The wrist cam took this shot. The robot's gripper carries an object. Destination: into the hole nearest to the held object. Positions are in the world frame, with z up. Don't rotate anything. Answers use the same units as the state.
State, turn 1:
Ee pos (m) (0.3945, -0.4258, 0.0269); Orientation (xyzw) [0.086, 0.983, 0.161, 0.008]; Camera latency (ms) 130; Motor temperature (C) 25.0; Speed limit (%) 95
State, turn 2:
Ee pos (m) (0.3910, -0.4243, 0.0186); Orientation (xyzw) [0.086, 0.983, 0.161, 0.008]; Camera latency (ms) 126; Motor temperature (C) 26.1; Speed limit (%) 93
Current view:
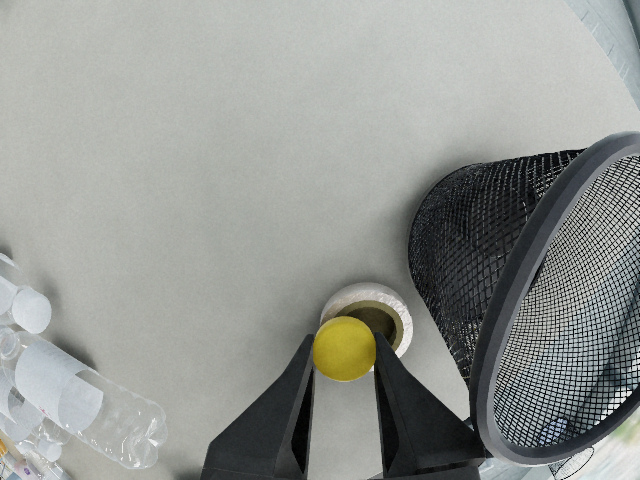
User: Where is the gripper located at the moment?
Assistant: (0.3910, -0.4243, 0.0186)
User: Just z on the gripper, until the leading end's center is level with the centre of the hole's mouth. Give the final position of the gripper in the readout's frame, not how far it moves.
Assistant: (0.3910, -0.4243, 0.0122)
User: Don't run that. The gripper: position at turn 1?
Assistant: (0.3945, -0.4258, 0.0269)
